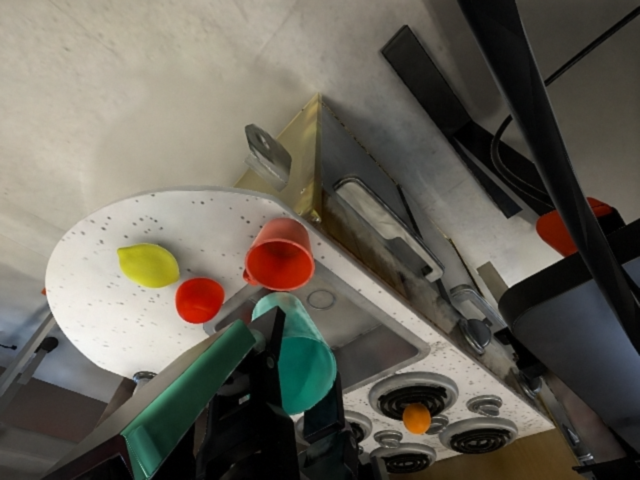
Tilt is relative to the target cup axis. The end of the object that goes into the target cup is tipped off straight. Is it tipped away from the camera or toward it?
away

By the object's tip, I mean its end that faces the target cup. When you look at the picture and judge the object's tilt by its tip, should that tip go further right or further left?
The tip should go further right.

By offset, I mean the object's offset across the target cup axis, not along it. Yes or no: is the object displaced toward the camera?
No

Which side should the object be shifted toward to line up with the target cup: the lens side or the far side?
the lens side

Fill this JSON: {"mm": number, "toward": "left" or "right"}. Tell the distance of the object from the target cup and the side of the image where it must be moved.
{"mm": 4.7, "toward": "left"}
